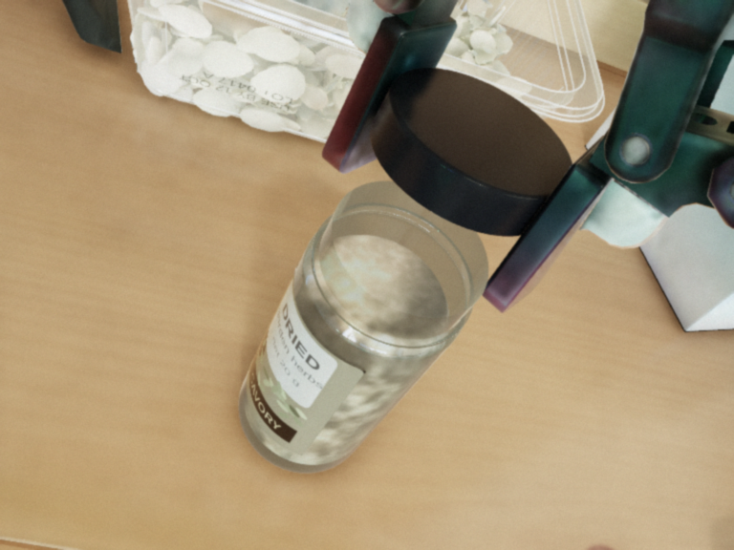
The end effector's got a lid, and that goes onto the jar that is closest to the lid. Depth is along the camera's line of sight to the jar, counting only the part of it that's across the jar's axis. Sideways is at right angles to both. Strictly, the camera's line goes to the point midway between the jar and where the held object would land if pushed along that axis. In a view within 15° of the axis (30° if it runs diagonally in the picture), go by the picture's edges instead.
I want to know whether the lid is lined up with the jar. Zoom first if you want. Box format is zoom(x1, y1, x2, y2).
zoom(230, 60, 630, 460)
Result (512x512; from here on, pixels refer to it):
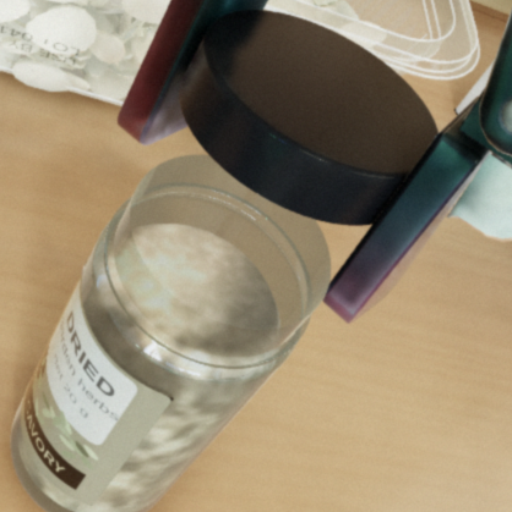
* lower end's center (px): (295, 136)
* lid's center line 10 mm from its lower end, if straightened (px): (323, 94)
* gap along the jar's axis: 9 mm
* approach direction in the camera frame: [-0.34, 0.56, 0.75]
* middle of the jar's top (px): (233, 236)
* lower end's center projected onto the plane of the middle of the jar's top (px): (274, 169)
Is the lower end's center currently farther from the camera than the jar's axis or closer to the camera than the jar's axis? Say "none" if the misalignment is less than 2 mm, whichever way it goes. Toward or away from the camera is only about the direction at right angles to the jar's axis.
farther
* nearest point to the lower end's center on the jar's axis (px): (255, 203)
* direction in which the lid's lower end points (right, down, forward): [-0.37, 0.66, 0.65]
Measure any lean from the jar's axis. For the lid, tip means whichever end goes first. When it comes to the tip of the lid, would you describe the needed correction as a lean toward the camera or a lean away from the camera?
Away
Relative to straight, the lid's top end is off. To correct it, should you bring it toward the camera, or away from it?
toward
